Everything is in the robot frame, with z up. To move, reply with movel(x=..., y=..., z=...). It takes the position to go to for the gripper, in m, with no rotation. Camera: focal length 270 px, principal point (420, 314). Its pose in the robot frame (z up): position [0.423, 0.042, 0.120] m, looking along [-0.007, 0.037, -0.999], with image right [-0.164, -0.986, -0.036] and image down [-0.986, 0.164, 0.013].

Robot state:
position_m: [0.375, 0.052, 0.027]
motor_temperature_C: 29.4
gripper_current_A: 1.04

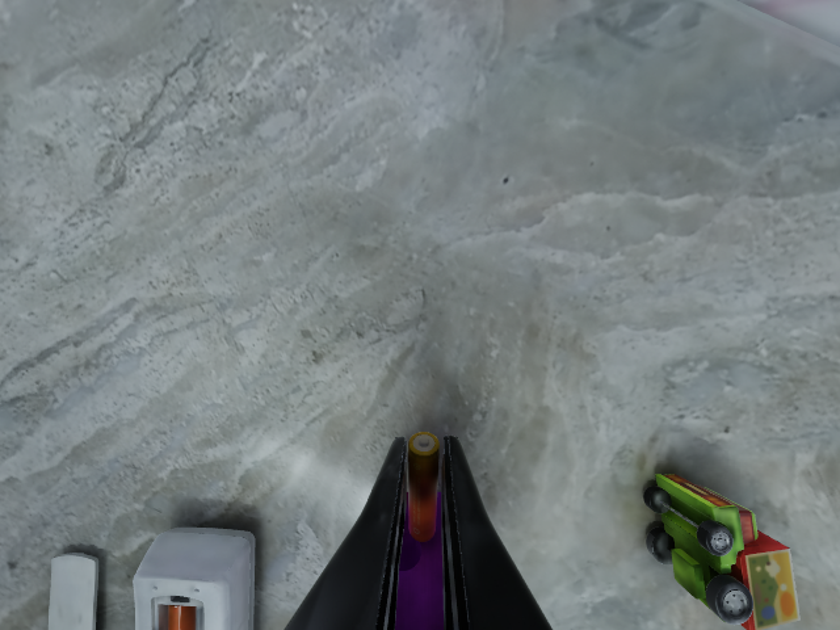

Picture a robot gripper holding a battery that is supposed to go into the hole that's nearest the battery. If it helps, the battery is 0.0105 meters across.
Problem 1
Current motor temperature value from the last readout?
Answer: 29.4 C
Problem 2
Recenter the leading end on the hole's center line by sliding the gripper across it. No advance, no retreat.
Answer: movel(x=0.375, y=0.059, z=0.034)
